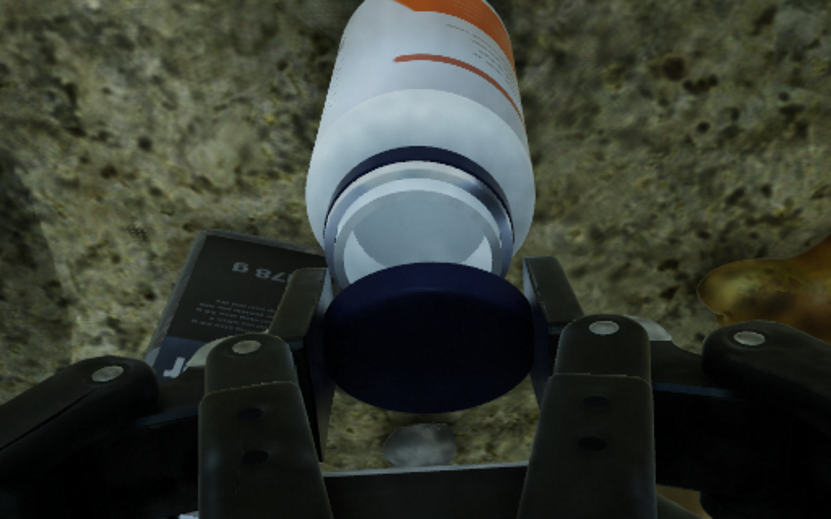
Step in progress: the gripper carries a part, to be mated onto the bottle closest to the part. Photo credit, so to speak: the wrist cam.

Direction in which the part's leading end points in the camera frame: [-0.02, -0.76, 0.65]
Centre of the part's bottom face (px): (428, 330)
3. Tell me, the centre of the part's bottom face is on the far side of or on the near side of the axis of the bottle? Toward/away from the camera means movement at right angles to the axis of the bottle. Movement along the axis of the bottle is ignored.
Far side
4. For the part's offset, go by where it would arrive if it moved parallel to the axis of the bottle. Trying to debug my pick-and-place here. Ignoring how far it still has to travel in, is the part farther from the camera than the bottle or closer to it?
Farther
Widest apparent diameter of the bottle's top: 170 px
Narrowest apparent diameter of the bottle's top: 137 px
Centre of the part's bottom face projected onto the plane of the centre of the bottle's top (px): (429, 274)
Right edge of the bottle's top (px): (502, 265)
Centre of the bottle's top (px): (417, 262)
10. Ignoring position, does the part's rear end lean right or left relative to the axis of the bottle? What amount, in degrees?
3° right
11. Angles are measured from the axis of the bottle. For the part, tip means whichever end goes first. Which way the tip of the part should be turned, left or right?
It should be turned to the right.
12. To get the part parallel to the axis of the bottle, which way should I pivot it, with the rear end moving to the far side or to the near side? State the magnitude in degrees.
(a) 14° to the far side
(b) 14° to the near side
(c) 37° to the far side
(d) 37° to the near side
b
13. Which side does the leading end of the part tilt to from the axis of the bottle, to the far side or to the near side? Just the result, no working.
Near side
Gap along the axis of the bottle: 17.1 mm
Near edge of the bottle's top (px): (419, 189)
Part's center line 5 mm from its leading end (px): (429, 352)
